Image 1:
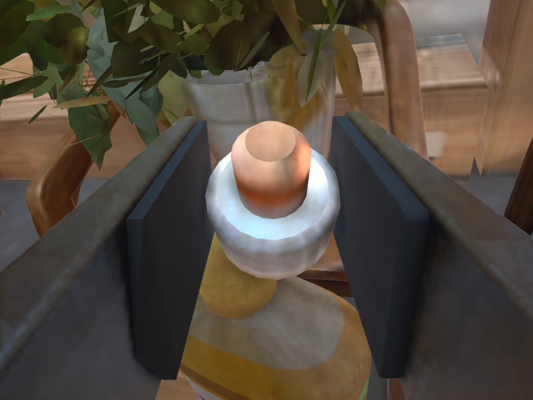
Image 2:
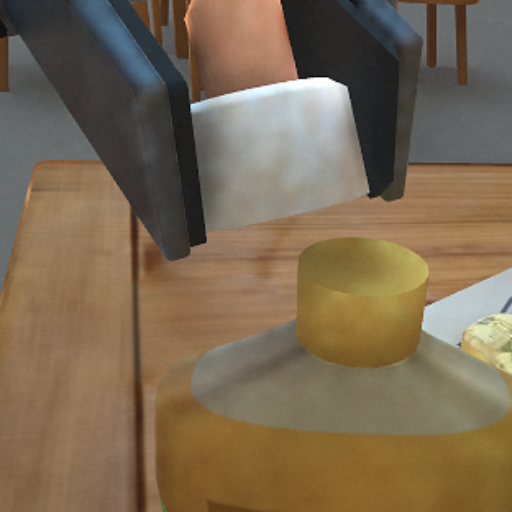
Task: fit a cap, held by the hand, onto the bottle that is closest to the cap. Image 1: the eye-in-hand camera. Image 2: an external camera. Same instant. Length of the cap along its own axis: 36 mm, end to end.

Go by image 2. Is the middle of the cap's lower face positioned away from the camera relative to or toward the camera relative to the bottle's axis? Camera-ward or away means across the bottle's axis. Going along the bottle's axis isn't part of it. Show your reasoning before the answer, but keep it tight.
Image 2: bottom at (283, 210), bottle at (363, 264)
Image 1: bottom at (274, 223), bottle at (228, 252)
Let g be the gap along the axis, d the offset away from image 2's camera, and s the offset to the right in image 2
s ≈ -15.1 mm
In image 2 it looks 7.9 mm out along the axis: 0.9 g + 0.43 d + 0.02 s = 7.9
In image 1 it looks 3.2 mm out along the axis: 0.71 g - 0.49 d + 0.5 s = 3.2
Solving: g = 11.6 mm, d = -5.2 mm
So: toward
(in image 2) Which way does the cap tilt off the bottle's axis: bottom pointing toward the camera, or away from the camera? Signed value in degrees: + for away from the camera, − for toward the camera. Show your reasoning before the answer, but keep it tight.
If it were straight, the cap would be seen about 68° from end-on
It's seen about 86° from end-on
Its upper end leans 86 - 68 = 18° away from the camera, so its bottom points toward the camera
So: -18
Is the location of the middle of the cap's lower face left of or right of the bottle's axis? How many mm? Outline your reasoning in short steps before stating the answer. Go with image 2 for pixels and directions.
Bottom at (283, 210), bottle at (363, 264)
Gap along the axis ≈ 11.6 mm
Pushed straight on, it lands at (282, 271)
Its miss has a component of 81.3 px left
Scale that way ≈ 5.39 px/mm
Offset = 81.3 / 5.39 = 15.1 mm
So: left, 15.1 mm
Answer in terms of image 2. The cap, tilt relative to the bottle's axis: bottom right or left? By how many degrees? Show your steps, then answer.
Bottom at (283, 210)
30 mm back along its center line: (236, 23)
If it were straight, that would be at (286, 21)
The difference has a component of 55.4 px left
At about 6.51 px/mm, that's 55.4 / 6.51 = 8.5 mm
Its upper end leans asin(8.5 / 30) = 16° that way, so its bottom points right
So: right, 16°
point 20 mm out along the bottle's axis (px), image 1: (210, 202)
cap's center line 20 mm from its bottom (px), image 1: (272, 185)
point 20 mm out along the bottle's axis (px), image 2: (372, 160)
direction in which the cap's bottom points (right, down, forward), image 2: [0.21, 0.92, 0.32]
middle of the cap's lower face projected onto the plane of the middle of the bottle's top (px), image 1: (280, 252)
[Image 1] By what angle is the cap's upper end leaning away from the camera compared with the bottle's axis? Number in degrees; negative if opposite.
-24
